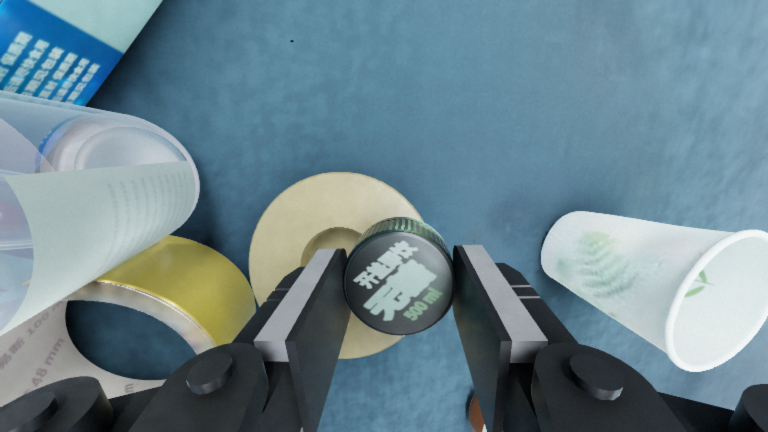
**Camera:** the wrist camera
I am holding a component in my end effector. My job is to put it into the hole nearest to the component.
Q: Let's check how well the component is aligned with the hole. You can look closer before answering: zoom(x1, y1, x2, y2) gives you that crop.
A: zoom(250, 90, 590, 430)
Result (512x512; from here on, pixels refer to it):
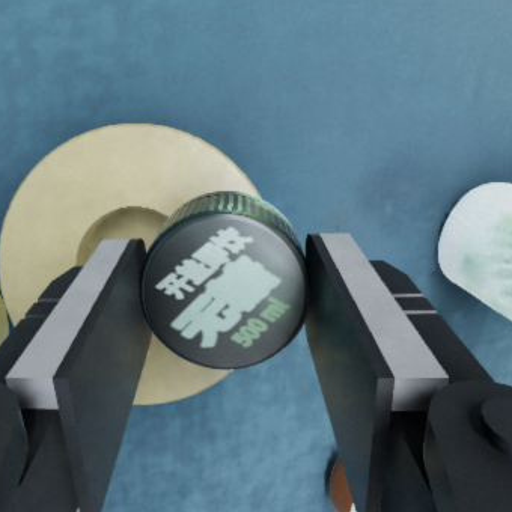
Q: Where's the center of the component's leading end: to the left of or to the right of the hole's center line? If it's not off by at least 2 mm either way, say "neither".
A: Right
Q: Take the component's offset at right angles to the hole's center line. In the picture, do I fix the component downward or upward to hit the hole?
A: Fix it downward in the picture.
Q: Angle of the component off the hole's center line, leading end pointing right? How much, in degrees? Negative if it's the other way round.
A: 0
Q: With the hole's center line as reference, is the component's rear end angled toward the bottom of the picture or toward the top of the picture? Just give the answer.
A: Down
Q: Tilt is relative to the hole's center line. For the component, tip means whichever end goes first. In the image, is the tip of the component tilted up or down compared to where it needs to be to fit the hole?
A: up
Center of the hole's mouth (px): (135, 266)
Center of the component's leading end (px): (226, 261)
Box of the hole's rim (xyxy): [76, 206, 195, 326]
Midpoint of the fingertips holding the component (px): (225, 300)
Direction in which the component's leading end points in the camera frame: [0.07, -0.21, 0.98]
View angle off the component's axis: 22 degrees
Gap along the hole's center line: 22.8 mm
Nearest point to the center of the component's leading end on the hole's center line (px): (111, 291)
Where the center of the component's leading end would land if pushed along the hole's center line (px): (226, 242)
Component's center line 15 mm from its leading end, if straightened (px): (226, 280)
